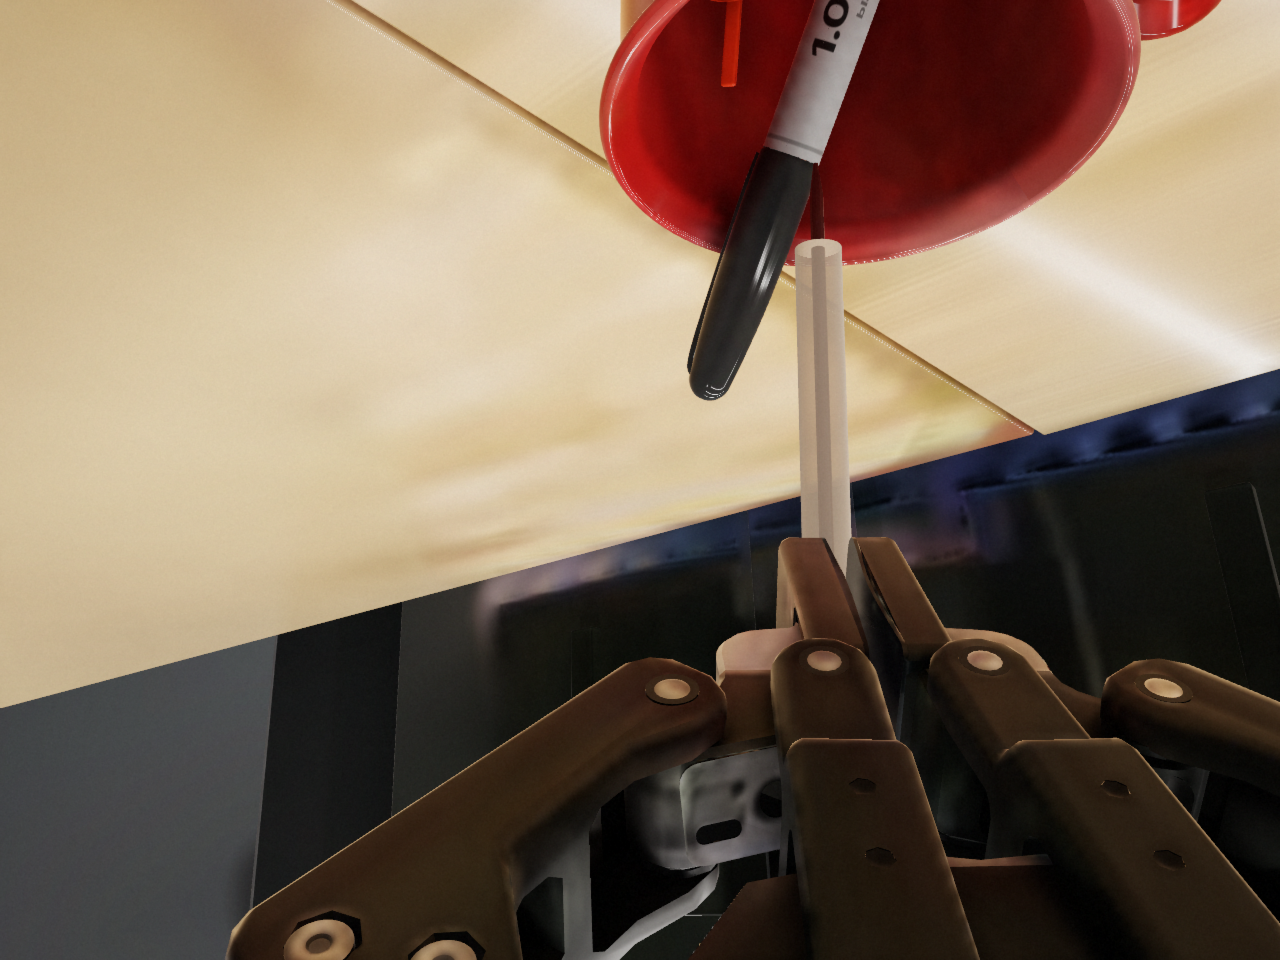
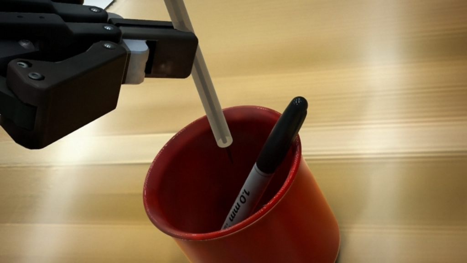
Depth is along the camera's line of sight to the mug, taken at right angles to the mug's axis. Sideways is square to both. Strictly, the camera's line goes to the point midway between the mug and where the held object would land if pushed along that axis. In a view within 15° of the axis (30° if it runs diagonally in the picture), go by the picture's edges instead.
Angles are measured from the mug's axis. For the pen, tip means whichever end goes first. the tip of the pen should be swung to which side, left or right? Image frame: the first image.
left
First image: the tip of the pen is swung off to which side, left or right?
right
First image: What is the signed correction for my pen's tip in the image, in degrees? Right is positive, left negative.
-3°
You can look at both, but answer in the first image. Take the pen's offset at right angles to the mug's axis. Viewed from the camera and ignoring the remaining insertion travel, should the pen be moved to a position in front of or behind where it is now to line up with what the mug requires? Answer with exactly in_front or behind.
in_front
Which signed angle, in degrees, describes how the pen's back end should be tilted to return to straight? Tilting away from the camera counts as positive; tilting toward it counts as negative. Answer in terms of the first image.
-8°
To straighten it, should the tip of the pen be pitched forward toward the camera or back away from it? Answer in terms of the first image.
The tip should be pitched back away from the camera.
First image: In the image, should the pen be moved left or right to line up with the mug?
Right
